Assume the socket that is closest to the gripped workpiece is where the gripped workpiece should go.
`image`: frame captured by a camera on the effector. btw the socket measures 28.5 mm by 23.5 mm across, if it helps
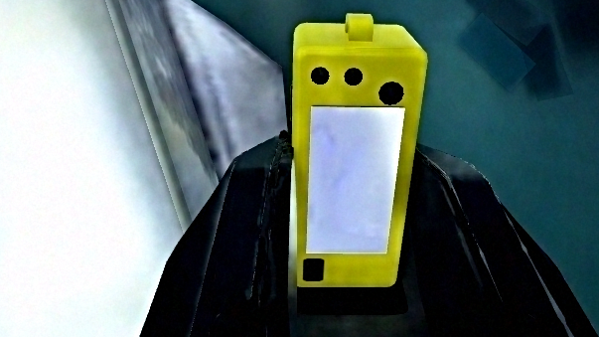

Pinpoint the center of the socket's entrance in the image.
(345, 272)
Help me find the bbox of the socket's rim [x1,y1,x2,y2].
[289, 237, 410, 315]
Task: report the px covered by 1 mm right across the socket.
3.9
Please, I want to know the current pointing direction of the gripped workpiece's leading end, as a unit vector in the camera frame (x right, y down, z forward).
[-0.03, 0.92, 0.39]
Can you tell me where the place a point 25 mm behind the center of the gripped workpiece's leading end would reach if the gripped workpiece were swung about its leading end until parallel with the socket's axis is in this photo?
(346, 184)
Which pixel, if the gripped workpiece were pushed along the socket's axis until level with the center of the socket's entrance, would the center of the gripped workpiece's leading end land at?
(339, 265)
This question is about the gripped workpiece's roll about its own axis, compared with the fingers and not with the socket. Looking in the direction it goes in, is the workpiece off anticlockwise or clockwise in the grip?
anticlockwise
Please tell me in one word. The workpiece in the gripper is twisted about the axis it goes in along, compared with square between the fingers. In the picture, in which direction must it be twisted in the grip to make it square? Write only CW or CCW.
CW
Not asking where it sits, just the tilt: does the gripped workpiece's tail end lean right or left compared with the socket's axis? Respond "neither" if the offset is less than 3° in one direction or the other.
neither
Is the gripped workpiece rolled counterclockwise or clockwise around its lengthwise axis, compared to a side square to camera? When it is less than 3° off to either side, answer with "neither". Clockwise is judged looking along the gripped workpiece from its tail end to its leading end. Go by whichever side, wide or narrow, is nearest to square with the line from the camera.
Counterclockwise
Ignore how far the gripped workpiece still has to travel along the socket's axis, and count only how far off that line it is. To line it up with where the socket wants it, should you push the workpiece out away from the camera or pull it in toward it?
Pull in
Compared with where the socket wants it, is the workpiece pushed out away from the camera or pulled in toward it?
Pushed out
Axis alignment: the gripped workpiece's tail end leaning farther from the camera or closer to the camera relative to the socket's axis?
Farther
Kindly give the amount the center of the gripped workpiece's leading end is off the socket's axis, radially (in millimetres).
3
